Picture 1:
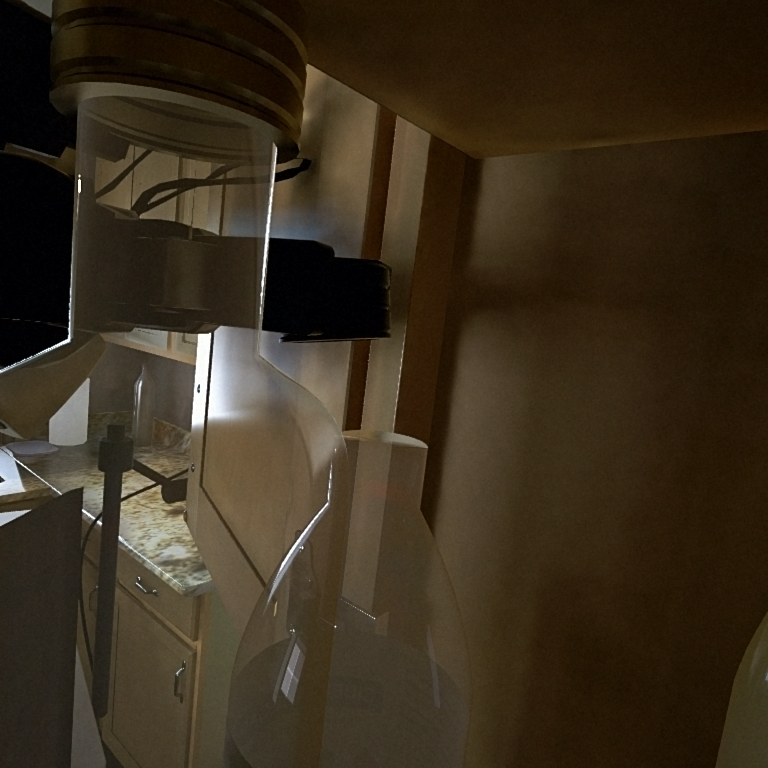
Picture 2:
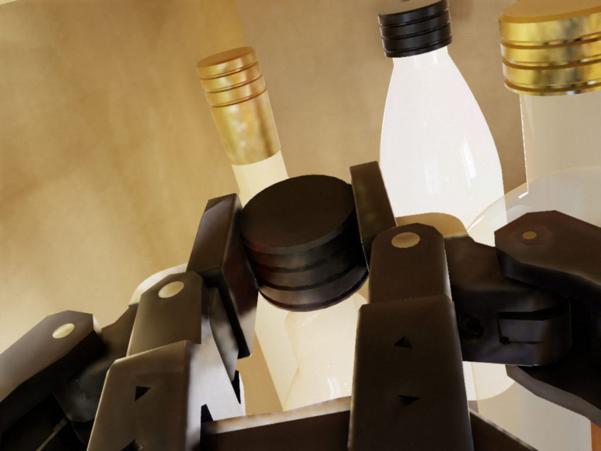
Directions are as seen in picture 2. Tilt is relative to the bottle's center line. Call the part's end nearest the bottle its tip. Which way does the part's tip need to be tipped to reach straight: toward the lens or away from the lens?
Toward the lens, by 10°.

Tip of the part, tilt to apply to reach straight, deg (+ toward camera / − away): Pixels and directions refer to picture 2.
10°

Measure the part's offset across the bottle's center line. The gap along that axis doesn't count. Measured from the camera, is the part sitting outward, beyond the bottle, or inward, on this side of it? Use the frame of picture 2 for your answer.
Inward

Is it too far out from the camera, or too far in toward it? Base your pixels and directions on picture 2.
Too far in toward the camera, 15.4 mm.
